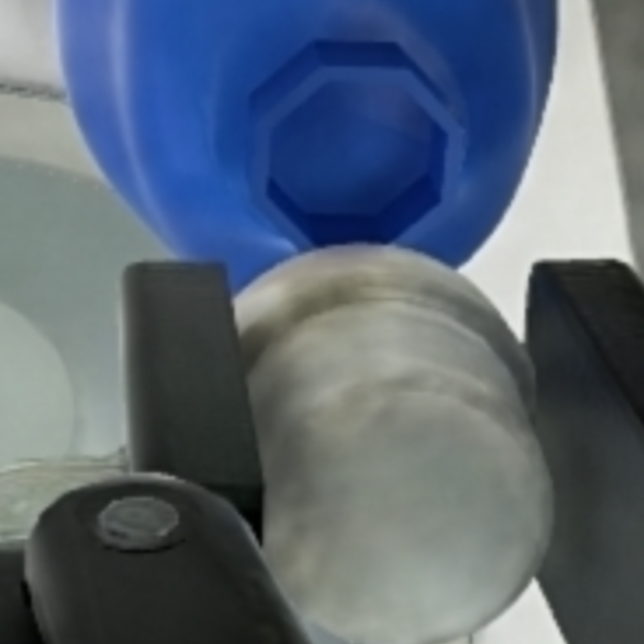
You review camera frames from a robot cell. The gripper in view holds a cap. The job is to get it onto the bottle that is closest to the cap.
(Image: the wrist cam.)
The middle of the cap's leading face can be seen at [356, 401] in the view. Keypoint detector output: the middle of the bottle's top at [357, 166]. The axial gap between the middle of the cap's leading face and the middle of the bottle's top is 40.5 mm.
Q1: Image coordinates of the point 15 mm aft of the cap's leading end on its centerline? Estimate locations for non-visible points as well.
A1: [386, 471]
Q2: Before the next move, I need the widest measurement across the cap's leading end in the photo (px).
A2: 336
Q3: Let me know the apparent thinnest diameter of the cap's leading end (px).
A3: 314
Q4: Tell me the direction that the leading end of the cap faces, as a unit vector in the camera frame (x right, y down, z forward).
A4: [0.02, -0.23, 0.97]
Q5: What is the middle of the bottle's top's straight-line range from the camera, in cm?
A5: 21.7 cm
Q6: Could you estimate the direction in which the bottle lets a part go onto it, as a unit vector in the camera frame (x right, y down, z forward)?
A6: [0.03, -0.36, 0.93]
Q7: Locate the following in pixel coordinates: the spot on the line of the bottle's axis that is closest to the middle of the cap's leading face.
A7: [426, 357]
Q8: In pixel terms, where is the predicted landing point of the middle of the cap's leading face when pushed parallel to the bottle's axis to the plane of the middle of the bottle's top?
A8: [300, 204]
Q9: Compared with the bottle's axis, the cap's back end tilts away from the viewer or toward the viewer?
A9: Toward
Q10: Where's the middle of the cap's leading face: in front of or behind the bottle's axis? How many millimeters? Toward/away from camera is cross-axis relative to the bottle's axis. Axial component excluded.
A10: 2 mm behind
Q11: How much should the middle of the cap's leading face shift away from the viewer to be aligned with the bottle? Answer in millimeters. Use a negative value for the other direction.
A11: -2
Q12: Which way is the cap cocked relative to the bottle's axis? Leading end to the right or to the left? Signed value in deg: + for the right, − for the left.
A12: -2.9
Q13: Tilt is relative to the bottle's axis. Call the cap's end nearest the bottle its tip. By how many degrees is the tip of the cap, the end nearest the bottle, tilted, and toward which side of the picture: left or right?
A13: 2.9° to the left
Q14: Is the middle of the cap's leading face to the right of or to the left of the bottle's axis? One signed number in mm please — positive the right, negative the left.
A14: -6
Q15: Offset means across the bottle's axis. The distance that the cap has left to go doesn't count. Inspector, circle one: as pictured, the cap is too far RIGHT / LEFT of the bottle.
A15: Left
